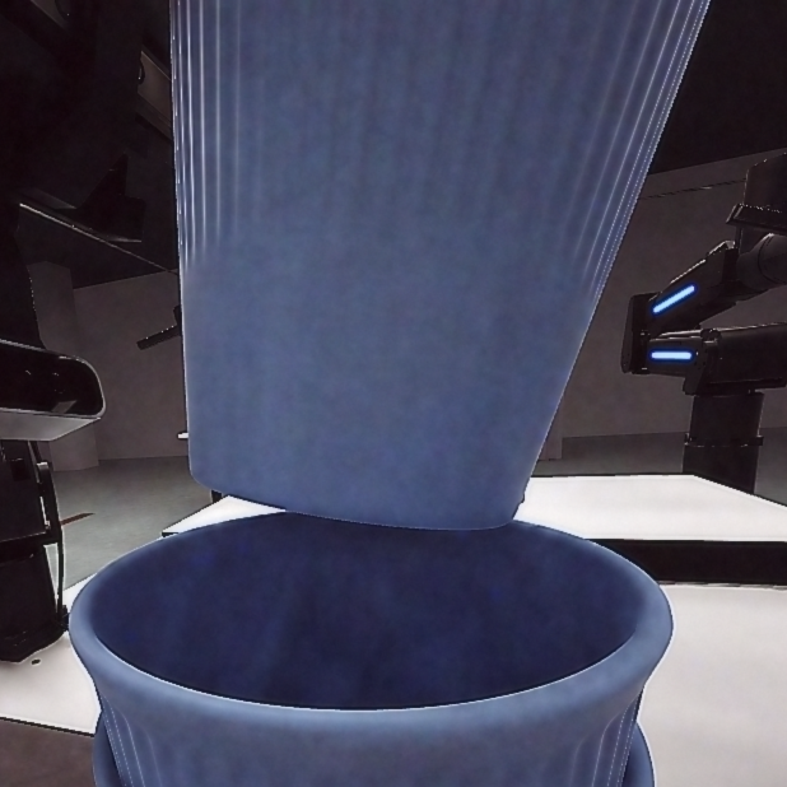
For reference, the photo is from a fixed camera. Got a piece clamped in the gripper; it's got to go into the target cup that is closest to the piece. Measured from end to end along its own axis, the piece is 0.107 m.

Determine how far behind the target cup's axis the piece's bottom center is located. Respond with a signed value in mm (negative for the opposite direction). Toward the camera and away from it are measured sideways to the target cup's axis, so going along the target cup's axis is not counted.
12
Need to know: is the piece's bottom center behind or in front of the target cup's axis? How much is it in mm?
behind, 12 mm
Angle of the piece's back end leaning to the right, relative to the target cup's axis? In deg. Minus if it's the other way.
11
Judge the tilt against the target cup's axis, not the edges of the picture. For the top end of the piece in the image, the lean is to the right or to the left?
right
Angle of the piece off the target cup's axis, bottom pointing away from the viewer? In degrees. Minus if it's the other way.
-2
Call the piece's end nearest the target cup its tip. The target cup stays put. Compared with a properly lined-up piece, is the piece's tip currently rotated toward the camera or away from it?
The tip is rotated 2° toward the camera.
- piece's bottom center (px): (343, 492)
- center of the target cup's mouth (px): (338, 561)
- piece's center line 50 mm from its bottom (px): (389, 189)
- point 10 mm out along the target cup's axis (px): (335, 500)
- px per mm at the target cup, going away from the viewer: 2.0
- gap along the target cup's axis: 9 mm
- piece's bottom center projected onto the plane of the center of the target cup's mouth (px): (345, 539)
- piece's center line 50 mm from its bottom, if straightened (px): (329, 186)
